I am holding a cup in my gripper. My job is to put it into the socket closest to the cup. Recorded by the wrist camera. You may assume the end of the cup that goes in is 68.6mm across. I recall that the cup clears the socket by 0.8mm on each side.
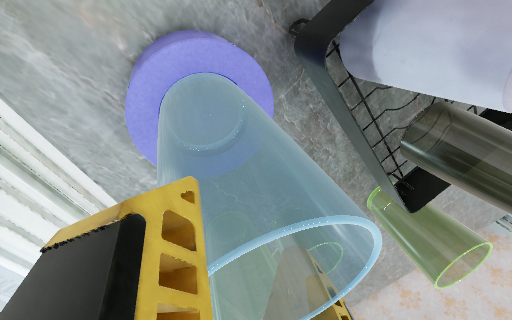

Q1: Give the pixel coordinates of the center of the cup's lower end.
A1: (204, 114)
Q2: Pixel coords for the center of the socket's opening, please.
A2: (206, 118)
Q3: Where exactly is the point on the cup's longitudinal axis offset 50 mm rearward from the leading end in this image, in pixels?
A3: (221, 152)
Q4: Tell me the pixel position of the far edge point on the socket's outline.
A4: (222, 152)
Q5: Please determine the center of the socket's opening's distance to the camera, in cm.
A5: 20.4 cm
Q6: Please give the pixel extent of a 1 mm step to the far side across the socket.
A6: 1.2
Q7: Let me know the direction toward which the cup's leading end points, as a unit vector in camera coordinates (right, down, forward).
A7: [-0.34, -0.60, 0.72]
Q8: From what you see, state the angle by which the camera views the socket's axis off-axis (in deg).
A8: 25 deg
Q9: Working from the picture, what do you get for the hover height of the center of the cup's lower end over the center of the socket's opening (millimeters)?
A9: 3.6 mm
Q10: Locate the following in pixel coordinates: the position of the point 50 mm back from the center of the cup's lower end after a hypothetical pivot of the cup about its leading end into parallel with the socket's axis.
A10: (219, 145)
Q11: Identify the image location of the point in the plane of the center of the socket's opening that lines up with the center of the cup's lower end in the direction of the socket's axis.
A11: (204, 112)
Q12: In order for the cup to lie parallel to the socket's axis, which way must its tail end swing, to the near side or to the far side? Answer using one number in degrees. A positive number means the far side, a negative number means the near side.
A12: -6
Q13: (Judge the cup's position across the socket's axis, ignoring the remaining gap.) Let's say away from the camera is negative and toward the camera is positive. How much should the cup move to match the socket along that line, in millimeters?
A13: -5.3 mm
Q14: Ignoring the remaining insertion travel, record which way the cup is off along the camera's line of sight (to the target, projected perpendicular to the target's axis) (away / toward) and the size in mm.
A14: Toward, 5.3 mm
